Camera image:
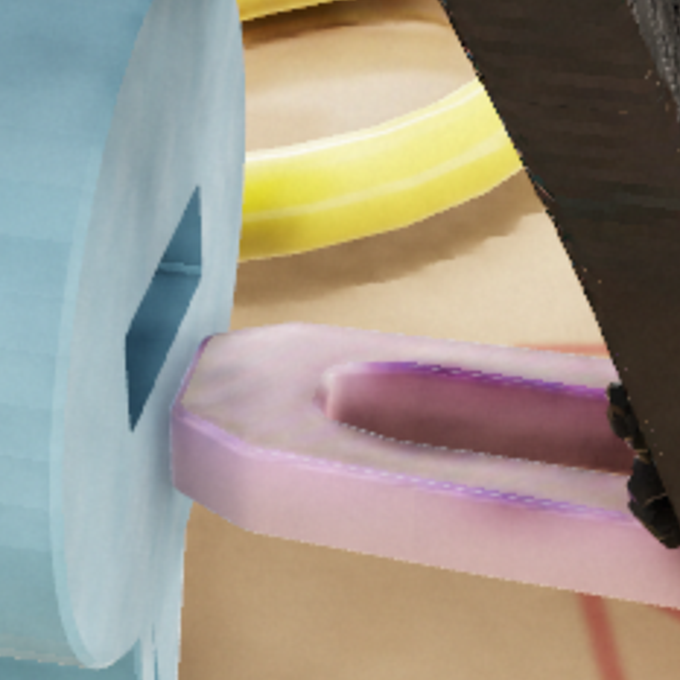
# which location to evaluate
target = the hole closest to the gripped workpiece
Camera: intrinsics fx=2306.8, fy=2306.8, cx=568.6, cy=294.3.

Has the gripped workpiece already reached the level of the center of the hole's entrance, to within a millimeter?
yes

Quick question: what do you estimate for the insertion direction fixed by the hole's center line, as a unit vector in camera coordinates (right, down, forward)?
[-0.99, -0.13, 0.04]

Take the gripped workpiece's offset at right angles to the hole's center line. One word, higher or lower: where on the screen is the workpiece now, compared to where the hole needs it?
lower

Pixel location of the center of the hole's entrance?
(166, 303)

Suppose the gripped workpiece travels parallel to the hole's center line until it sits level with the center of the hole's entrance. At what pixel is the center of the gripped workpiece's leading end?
(179, 410)

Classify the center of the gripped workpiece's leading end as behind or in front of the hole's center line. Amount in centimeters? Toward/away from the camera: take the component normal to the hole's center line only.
behind, 0.9 cm

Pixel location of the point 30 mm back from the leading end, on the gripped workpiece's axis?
(606, 471)

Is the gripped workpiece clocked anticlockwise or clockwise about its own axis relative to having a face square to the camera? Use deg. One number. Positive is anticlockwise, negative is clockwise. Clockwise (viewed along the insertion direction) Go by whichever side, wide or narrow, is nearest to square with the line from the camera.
+35

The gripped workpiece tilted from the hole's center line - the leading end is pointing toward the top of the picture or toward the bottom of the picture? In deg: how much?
0°

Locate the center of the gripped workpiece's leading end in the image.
(184, 410)

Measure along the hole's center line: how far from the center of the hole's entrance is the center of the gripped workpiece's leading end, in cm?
0.0 cm

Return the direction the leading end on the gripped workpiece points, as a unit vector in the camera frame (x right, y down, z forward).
[-0.99, -0.14, 0.02]

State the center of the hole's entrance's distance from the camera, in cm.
15.5 cm
